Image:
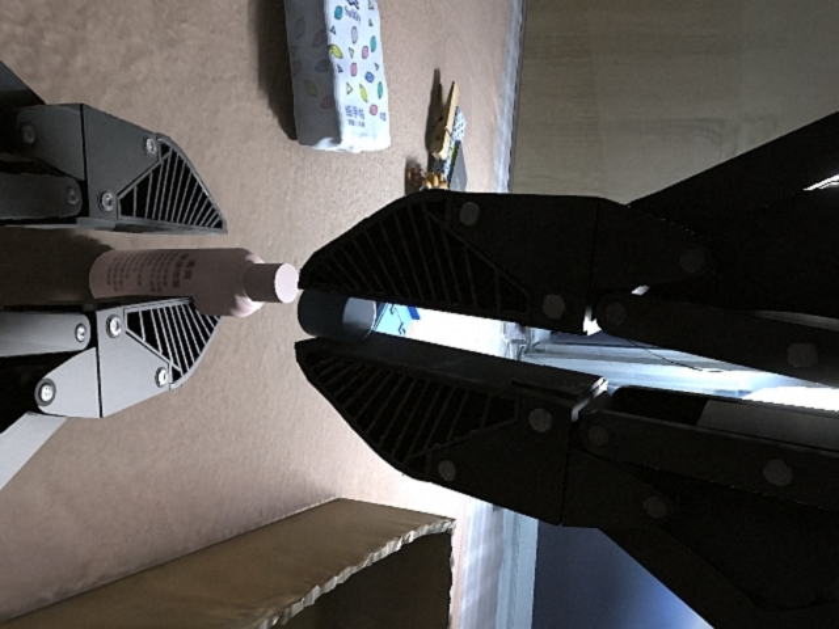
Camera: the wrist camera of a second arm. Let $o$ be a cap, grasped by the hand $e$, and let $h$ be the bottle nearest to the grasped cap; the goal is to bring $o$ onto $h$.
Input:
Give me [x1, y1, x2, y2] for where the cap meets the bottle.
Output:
[200, 230, 410, 440]
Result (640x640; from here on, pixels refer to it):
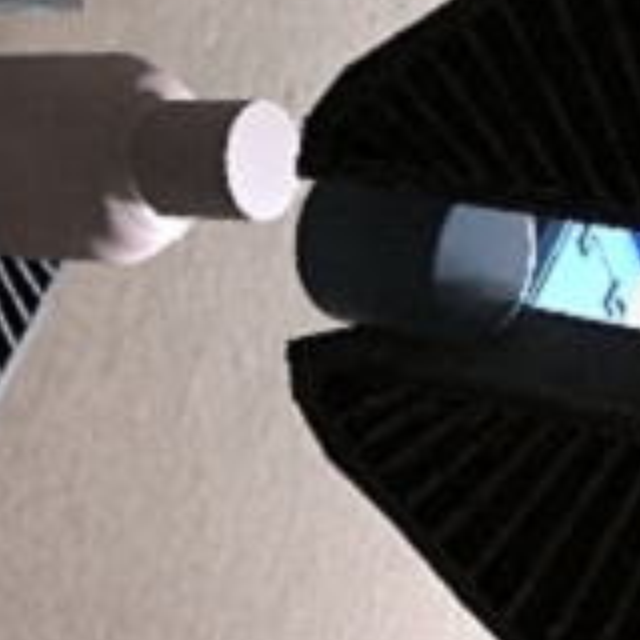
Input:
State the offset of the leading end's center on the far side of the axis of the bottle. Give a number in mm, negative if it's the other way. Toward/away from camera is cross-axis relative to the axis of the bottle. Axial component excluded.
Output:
-6.3
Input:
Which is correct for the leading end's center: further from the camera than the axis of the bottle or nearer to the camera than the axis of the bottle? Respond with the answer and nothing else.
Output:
nearer
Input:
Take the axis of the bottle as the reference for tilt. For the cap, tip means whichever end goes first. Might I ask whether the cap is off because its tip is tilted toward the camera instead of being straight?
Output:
No
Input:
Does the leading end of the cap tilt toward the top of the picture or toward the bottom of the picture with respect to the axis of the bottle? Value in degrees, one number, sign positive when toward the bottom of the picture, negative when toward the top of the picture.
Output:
-6
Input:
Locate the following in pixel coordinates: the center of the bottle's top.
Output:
[265, 160]
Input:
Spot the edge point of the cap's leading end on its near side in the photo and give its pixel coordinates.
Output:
[289, 234]
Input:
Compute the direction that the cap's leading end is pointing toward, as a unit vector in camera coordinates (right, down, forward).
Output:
[-0.84, -0.14, 0.53]
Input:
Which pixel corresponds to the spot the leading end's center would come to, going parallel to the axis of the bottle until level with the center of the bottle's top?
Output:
[220, 231]
